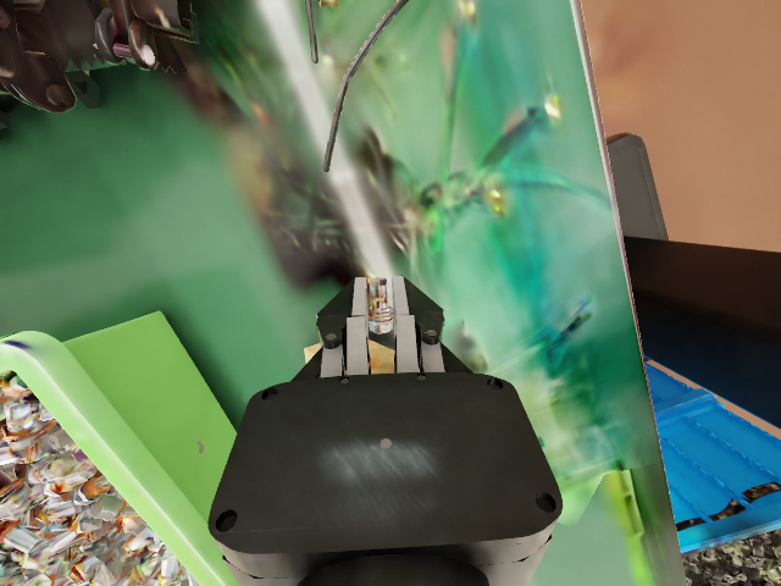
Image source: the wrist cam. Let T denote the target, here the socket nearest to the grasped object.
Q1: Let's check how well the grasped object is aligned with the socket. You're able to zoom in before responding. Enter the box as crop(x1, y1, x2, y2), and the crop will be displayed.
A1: crop(290, 260, 470, 440)
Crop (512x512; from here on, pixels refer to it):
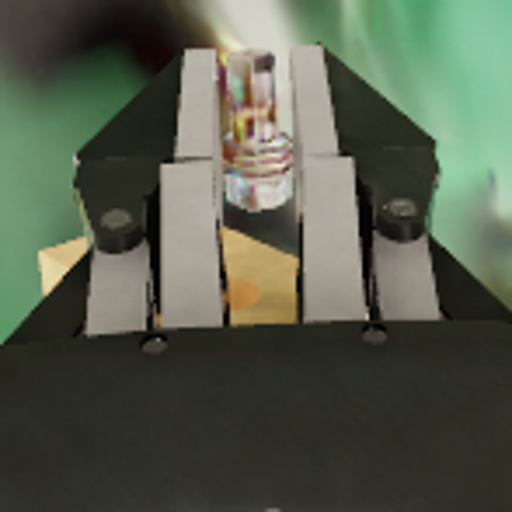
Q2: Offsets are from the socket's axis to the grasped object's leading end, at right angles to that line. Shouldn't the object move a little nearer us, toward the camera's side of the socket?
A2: No
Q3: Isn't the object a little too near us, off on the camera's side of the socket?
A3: Yes
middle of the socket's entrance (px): (224, 295)
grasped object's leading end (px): (259, 200)
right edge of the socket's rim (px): (261, 292)
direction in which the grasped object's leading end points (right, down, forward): [0.05, 0.97, 0.24]
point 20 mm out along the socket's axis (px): (217, 209)
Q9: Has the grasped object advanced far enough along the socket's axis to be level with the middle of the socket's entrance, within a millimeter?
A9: no
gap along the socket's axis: 24.7 mm
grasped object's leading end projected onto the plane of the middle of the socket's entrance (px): (266, 309)
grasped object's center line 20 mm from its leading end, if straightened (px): (253, 106)
